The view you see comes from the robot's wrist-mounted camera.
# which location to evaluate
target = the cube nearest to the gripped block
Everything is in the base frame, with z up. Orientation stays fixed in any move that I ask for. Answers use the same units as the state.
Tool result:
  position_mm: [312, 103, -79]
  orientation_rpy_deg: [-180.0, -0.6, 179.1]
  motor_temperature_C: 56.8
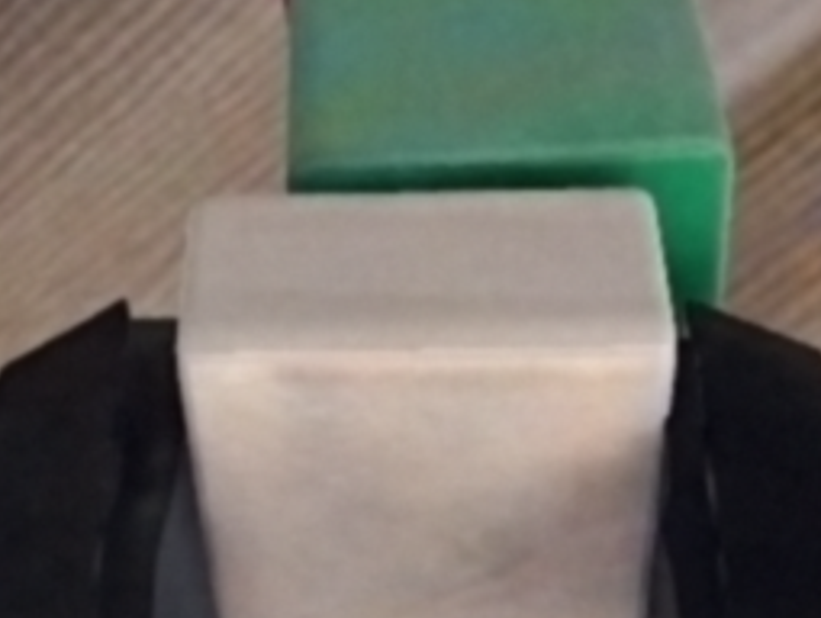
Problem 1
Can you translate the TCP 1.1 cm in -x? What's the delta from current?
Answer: [-11, 0, 0]

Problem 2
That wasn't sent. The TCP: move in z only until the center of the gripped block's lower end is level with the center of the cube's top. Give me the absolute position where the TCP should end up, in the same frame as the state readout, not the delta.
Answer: [312, 103, -82]
